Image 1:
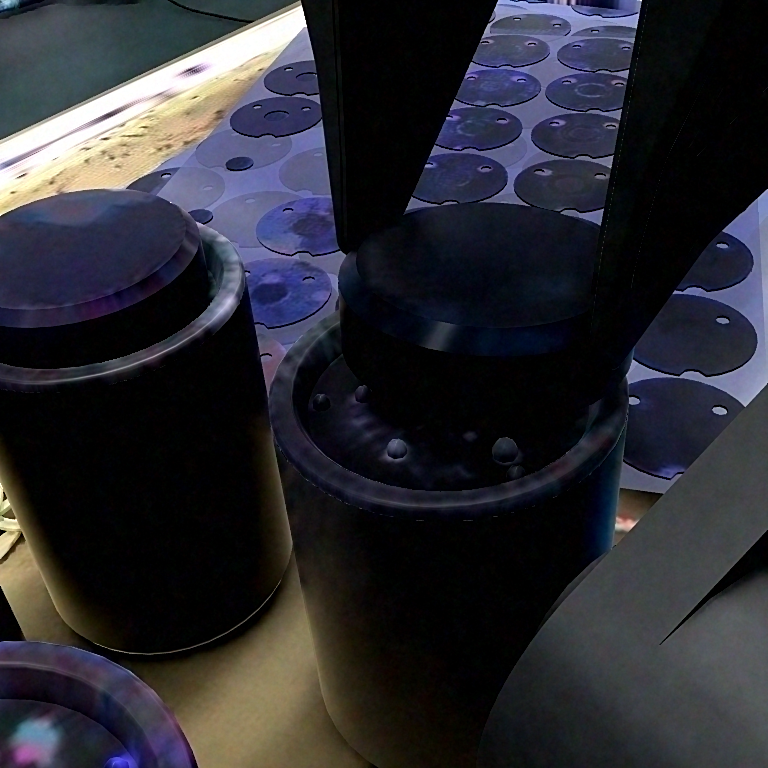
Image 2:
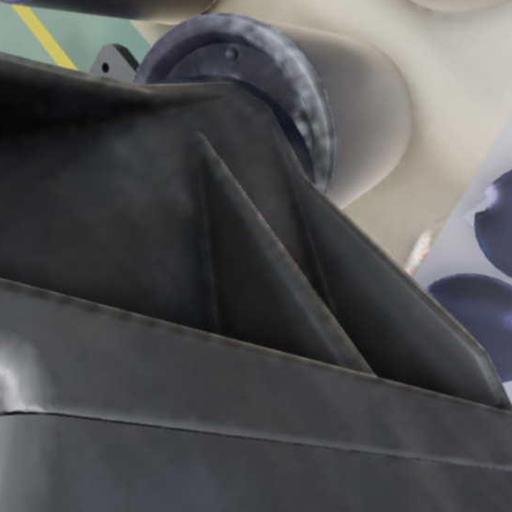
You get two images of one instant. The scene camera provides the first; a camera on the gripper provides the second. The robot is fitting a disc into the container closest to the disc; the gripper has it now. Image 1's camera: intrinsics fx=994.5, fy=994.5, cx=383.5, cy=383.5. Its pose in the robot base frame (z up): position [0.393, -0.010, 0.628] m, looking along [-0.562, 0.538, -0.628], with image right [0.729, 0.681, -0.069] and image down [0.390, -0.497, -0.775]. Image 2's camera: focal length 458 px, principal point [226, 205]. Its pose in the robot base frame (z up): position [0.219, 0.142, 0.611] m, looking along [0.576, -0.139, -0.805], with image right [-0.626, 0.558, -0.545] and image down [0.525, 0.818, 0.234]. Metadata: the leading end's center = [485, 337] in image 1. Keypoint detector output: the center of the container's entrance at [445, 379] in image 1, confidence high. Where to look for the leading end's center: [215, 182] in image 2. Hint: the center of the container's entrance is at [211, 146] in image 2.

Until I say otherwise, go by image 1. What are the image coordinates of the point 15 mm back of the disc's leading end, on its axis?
[488, 271]
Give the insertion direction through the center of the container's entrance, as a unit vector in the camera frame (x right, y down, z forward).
[0.07, 0.78, 0.63]
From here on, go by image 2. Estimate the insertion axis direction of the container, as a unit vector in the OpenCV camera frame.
[0.54, -0.23, 0.81]
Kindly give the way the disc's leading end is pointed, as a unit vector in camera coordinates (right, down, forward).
[0.48, -0.30, 0.82]
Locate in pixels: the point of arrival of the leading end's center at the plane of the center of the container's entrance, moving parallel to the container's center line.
[226, 178]
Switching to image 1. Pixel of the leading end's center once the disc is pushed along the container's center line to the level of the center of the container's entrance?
[485, 359]
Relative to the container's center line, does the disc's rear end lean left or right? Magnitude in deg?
Right, 3°
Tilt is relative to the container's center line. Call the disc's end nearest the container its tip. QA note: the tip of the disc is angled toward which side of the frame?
Left
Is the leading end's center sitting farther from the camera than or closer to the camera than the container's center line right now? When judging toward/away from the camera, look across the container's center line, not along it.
Farther
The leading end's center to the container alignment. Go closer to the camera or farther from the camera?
Closer
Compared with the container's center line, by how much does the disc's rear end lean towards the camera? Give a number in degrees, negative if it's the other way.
-5
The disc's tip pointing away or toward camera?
toward
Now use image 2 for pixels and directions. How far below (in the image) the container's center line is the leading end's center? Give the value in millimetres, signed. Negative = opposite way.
10
